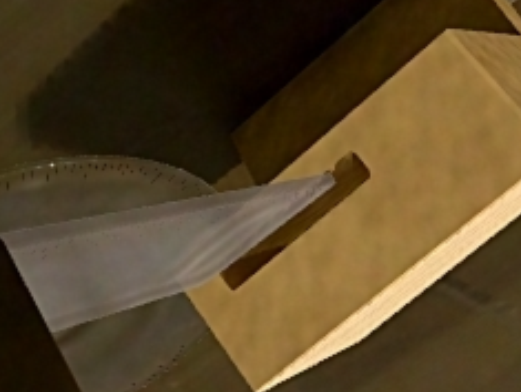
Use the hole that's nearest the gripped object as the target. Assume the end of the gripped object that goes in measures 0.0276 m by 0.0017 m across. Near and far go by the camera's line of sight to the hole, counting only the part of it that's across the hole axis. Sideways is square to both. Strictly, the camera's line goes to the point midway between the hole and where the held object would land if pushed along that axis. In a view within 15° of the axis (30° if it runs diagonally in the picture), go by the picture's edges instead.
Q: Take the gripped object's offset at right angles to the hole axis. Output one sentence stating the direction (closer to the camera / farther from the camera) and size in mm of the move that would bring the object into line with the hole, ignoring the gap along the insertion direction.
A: Move it 2 mm farther from the camera.

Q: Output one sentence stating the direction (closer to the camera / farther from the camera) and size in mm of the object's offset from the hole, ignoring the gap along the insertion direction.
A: The object is 2 mm closer to the camera.

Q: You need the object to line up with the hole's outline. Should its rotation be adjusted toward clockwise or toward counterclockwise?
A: It should be adjusted toward counterclockwise.

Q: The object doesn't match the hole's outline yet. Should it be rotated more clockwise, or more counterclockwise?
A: It should be rotated more counterclockwise.
